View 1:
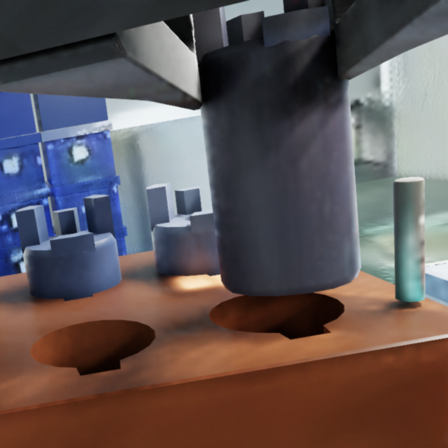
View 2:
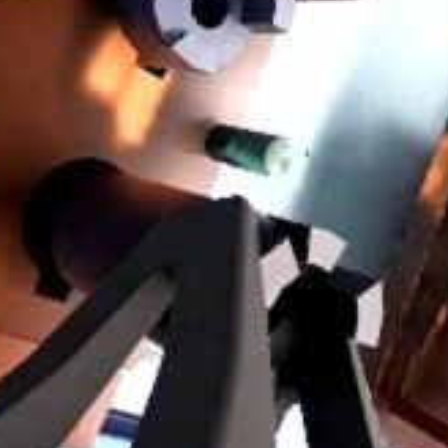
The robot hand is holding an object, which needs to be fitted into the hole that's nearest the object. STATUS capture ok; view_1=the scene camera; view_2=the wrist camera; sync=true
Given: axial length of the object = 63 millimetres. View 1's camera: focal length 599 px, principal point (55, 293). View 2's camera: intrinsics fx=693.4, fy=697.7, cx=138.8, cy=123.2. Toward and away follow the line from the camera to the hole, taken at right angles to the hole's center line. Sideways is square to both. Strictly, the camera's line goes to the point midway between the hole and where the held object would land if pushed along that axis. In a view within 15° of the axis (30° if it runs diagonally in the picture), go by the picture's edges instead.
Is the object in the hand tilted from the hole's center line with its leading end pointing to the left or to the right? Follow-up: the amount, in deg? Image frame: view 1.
right, 1°
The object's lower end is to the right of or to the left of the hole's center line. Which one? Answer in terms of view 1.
right
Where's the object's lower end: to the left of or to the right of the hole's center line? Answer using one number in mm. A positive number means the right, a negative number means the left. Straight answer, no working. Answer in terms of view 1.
2
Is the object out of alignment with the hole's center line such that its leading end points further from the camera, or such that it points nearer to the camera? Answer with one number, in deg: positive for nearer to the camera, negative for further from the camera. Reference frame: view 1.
2
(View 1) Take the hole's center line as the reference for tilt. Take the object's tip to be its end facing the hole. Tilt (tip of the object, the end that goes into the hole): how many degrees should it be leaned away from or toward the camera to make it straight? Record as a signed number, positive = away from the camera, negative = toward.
2°
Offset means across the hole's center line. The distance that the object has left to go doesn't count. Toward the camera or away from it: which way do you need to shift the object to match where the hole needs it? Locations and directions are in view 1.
Toward
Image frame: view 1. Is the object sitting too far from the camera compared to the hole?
Yes
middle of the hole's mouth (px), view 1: (279, 312)
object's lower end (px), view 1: (288, 279)
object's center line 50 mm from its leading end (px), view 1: (267, 50)
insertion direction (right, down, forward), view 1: [0.17, 0.95, 0.26]
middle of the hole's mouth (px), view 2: (80, 230)
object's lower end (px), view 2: (109, 234)
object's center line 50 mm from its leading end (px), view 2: (255, 301)
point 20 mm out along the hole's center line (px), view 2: (122, 255)
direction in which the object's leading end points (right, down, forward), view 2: [-0.50, -0.08, 0.86]
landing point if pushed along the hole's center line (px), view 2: (96, 226)
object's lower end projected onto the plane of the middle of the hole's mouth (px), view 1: (290, 307)
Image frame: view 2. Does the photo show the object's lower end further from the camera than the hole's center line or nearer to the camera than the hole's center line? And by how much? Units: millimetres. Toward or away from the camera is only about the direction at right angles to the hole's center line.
further, 3 mm
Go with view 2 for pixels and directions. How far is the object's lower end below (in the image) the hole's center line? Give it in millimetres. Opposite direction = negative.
-3
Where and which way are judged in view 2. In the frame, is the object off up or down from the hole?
up
